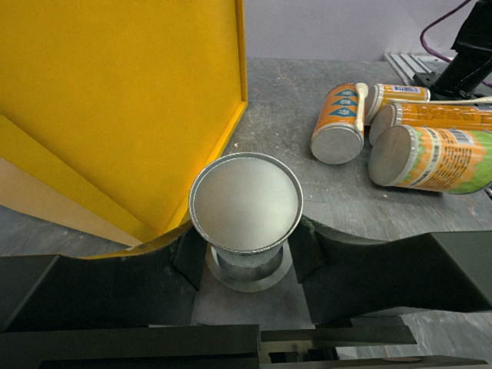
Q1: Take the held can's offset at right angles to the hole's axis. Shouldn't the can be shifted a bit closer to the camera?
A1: Yes
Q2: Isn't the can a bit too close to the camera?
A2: No
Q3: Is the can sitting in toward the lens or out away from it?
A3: out
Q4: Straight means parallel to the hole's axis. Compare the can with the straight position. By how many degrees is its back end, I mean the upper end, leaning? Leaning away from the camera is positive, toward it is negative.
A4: -4°
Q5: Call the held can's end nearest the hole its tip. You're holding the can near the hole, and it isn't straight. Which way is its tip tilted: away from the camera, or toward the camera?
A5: away
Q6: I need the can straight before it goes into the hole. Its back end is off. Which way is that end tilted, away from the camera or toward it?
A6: Toward the camera.
